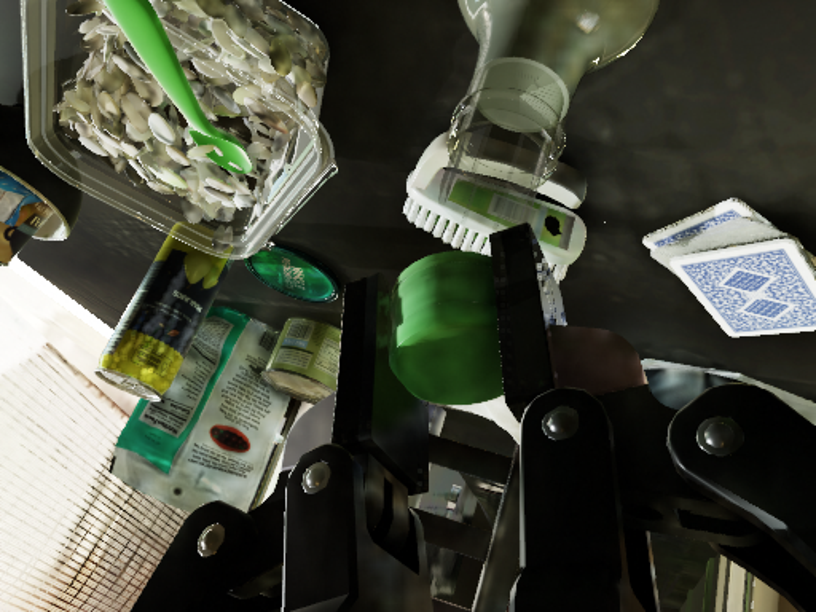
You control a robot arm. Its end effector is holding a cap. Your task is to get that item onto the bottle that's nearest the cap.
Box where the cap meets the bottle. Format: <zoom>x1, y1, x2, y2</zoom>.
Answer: <zoom>320, 130, 600, 410</zoom>
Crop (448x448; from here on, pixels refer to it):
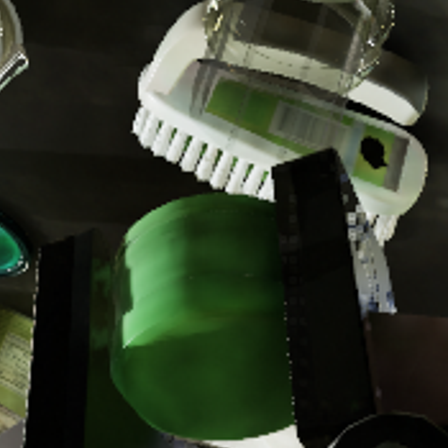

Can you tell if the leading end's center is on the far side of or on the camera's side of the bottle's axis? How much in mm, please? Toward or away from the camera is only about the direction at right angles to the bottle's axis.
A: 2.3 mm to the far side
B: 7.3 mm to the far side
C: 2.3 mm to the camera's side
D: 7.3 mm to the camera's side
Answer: A

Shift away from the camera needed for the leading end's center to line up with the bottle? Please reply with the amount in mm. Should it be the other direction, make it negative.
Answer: -2.3

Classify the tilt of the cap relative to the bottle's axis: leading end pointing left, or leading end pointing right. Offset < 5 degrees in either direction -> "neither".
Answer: left

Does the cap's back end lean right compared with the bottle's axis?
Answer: yes

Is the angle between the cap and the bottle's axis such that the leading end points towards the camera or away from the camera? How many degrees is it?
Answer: away, 18 degrees
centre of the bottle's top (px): [262, 121]
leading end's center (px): [218, 266]
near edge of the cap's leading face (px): [233, 191]
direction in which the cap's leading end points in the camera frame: [0.01, -0.75, 0.67]
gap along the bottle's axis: 20.5 mm
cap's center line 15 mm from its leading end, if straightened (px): [182, 376]
